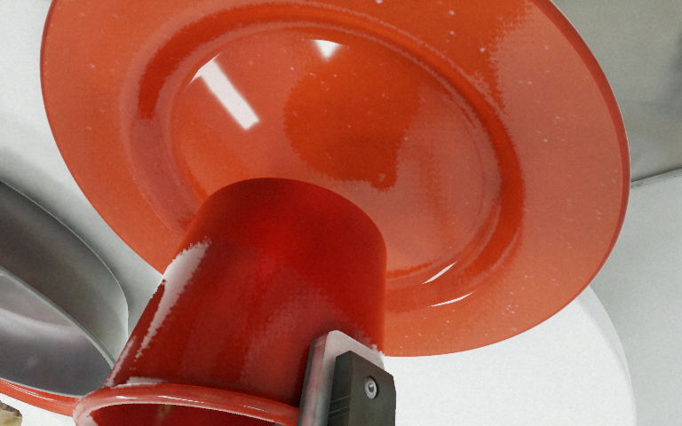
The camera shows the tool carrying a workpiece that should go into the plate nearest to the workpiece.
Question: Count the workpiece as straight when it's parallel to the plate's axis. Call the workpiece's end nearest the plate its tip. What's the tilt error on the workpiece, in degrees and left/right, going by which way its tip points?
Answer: 6° left
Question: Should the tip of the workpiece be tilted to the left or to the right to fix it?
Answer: The tip should be tilted to the right.
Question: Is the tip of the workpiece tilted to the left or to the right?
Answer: The tip is tilted to the left.
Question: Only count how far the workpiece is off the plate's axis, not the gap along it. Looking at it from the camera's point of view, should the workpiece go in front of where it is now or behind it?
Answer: behind
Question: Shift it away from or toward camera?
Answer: Away
